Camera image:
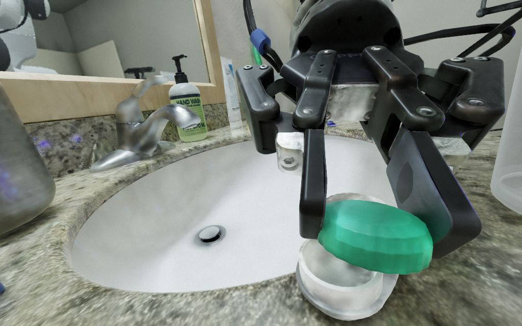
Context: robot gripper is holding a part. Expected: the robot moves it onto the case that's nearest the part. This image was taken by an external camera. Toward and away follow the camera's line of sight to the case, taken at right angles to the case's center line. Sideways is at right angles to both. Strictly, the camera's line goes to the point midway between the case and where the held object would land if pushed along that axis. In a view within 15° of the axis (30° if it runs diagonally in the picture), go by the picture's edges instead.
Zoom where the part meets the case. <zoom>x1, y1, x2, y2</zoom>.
<zoom>242, 46, 522, 326</zoom>
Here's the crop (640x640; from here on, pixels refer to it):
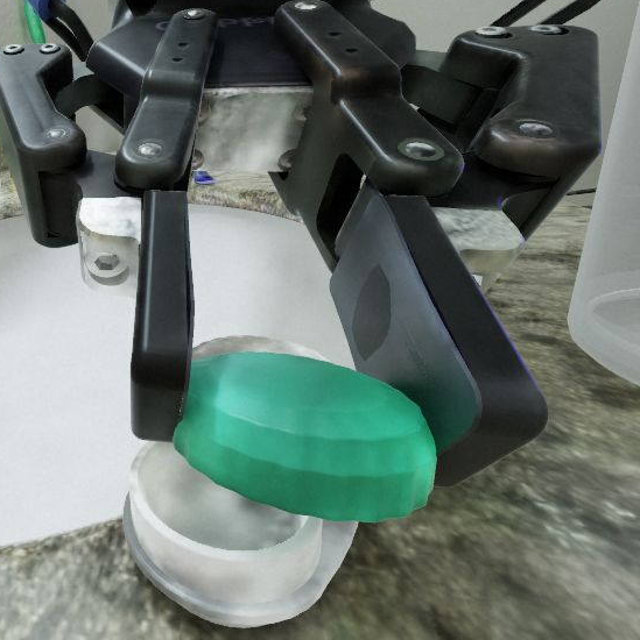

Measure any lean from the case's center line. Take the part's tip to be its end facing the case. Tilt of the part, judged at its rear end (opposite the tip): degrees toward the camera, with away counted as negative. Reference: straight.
-11°

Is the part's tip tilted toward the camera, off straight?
Yes.

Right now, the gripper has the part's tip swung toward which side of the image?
Left

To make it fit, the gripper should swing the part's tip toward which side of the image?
Right

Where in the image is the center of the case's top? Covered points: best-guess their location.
(218, 479)

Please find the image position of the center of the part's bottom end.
(284, 446)

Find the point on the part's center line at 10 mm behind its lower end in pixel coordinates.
(289, 379)

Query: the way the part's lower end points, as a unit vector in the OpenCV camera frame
[0.00, 0.99, 0.14]

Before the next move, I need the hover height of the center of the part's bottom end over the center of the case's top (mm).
7 mm

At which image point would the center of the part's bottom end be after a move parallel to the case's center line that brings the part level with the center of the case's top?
(283, 485)

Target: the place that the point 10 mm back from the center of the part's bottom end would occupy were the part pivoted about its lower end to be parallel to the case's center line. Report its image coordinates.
(286, 384)

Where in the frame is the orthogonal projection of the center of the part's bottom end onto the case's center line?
(218, 441)
